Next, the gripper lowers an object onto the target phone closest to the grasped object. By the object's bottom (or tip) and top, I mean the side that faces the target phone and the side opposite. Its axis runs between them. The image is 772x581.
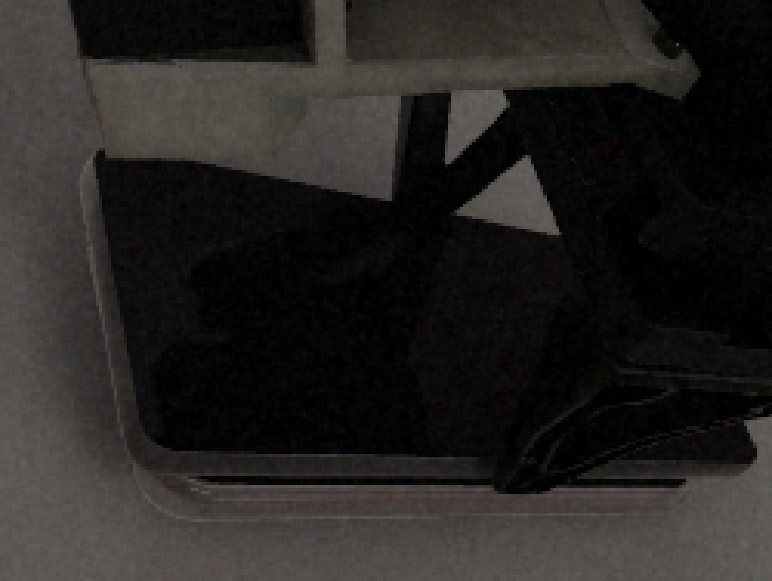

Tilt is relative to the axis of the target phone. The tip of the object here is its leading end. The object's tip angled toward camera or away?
away
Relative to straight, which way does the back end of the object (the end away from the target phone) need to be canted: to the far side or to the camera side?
Far side
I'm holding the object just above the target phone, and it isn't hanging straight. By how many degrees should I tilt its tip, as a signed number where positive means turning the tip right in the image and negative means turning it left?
2°
